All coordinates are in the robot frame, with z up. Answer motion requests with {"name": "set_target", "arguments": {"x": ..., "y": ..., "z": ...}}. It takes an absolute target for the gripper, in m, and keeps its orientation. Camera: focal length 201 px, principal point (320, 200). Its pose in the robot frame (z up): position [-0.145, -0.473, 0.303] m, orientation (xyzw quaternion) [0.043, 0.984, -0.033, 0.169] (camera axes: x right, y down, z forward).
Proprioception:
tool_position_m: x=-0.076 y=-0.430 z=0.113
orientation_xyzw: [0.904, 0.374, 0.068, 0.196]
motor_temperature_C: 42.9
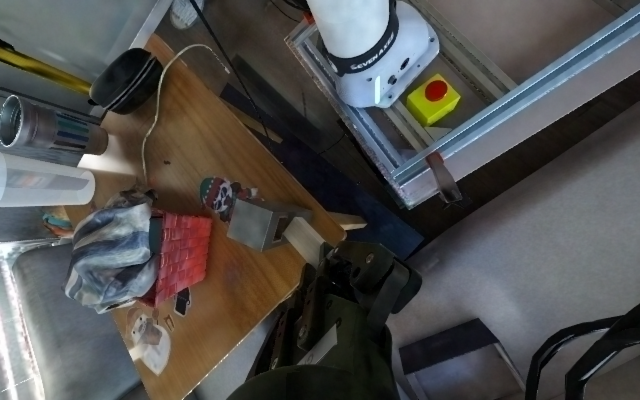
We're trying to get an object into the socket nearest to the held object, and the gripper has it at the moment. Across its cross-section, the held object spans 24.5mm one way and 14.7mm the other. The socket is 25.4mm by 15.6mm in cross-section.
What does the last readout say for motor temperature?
42.9 C

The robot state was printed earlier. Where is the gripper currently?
x=-0.076 y=-0.430 z=0.113
